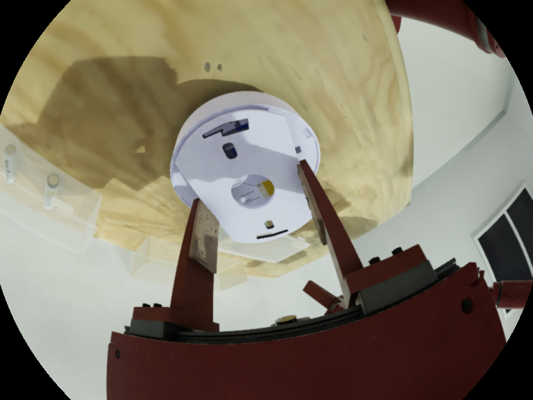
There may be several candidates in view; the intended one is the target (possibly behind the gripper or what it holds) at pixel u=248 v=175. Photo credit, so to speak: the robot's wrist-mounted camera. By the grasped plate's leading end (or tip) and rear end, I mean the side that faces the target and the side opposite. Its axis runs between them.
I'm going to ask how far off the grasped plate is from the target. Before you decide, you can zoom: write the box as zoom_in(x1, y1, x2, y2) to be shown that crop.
zoom_in(110, 30, 390, 310)
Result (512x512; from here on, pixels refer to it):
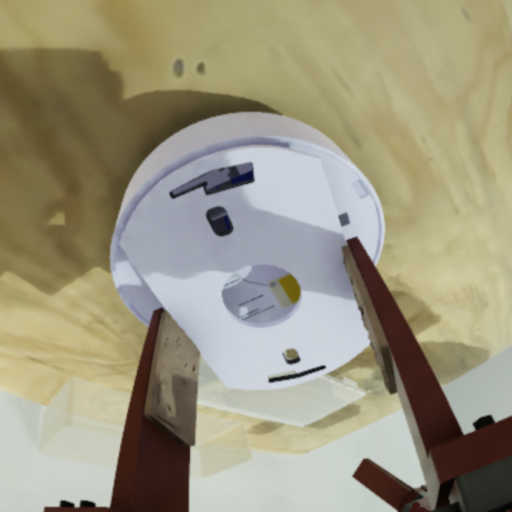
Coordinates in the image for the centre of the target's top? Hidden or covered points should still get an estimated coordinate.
[252, 266]
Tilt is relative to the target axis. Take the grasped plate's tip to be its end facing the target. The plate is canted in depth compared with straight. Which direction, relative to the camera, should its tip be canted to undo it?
Toward the camera
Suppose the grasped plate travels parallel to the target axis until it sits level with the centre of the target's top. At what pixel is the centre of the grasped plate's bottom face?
[253, 265]
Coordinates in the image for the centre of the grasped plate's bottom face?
[260, 294]
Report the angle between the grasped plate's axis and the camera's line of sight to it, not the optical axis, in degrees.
39°
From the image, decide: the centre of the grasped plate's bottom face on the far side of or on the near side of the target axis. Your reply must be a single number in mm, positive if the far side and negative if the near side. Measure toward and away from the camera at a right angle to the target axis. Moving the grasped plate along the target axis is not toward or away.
-1
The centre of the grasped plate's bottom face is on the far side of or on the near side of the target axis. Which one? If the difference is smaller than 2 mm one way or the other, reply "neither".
neither
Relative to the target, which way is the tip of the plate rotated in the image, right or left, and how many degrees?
Right, 7 degrees
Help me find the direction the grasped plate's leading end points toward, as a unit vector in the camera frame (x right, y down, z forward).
[-0.08, -0.66, 0.75]
